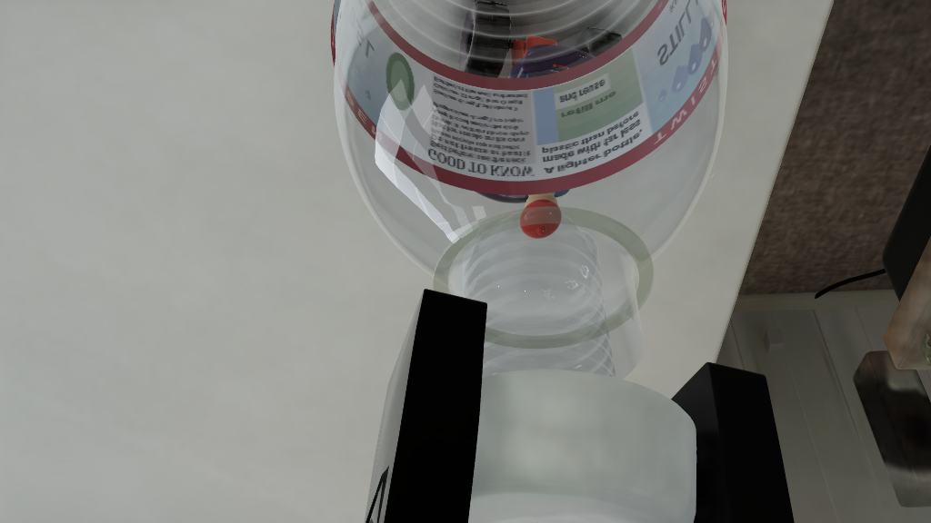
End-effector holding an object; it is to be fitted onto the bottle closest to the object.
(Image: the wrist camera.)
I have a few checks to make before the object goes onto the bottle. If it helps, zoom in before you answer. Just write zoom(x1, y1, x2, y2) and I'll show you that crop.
zoom(390, 183, 730, 523)
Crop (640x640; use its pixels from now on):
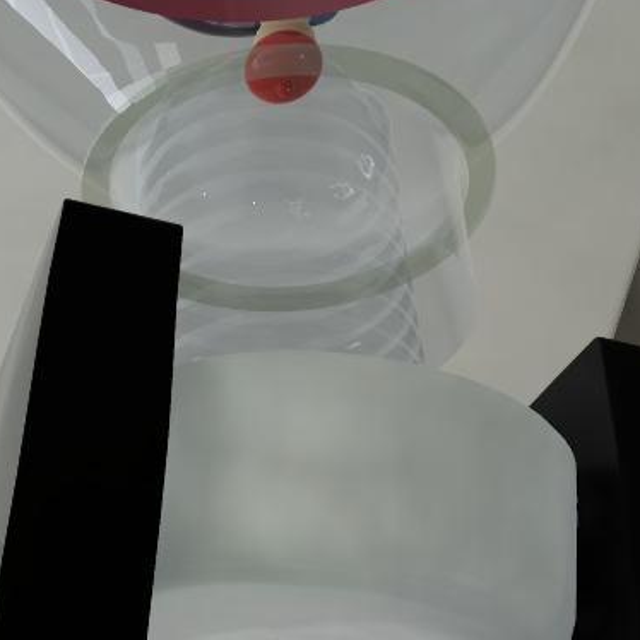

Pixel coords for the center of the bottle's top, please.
[297, 321]

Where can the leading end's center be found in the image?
[330, 451]

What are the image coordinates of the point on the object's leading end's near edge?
[318, 347]

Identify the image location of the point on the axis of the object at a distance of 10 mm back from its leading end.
[320, 617]

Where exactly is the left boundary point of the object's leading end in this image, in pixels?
[100, 435]

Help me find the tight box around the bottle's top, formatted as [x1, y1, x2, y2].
[121, 212, 480, 412]

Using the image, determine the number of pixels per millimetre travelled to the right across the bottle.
16.0

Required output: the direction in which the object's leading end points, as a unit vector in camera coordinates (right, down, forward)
[0.13, -0.83, 0.54]

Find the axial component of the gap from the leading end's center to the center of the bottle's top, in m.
0.008

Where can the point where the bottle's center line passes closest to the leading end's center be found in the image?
[307, 434]

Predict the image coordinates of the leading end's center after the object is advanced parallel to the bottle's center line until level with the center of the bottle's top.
[320, 339]

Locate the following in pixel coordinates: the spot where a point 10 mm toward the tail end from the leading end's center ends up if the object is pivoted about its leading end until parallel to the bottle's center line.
[346, 610]

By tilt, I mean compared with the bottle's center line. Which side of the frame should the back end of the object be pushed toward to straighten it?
Right

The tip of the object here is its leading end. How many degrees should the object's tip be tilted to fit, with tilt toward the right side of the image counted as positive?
-8°

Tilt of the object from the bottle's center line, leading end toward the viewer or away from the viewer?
Toward

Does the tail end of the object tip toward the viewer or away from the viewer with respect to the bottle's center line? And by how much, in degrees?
7 degrees away

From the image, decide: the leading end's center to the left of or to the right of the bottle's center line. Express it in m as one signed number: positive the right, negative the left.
0.001

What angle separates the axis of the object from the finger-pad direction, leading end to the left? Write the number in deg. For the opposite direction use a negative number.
0

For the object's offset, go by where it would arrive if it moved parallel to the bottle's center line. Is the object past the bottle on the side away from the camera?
Yes

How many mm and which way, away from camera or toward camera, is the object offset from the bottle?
2 mm away from the camera.
